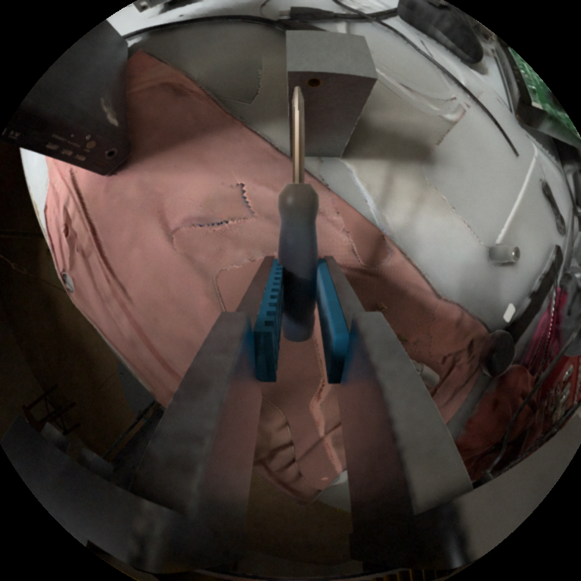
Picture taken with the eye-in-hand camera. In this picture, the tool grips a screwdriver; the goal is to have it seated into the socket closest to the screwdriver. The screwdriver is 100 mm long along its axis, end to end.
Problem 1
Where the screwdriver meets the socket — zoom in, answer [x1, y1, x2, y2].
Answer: [240, 60, 340, 160]
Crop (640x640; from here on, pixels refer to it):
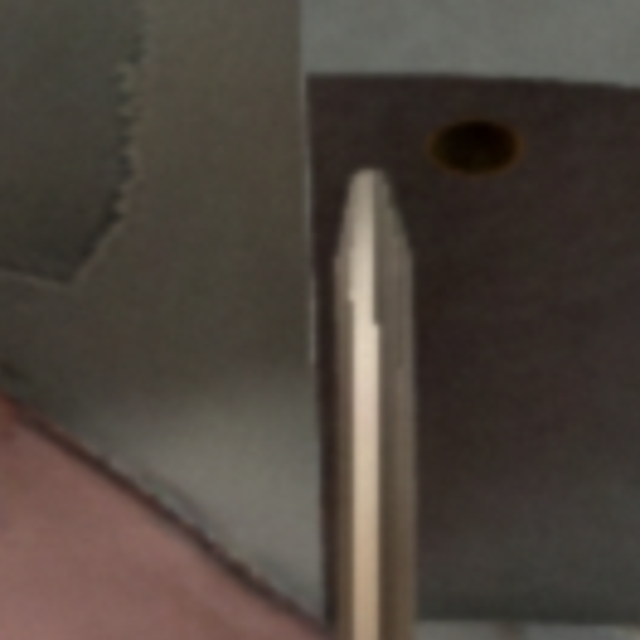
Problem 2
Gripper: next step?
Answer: Tilt the screwdriver's rear end 2.2° right and 20.0° to the near side, pivoting on its leading end. Shift the screwdriver 6 mm right. Then push it straight in.
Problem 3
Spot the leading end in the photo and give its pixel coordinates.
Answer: [371, 170]
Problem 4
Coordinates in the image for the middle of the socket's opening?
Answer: [475, 147]
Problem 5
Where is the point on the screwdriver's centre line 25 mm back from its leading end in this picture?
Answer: [377, 589]
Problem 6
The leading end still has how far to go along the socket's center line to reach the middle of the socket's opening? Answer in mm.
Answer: 2 mm
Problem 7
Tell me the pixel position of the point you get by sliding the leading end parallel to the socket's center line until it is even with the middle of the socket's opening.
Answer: [370, 148]
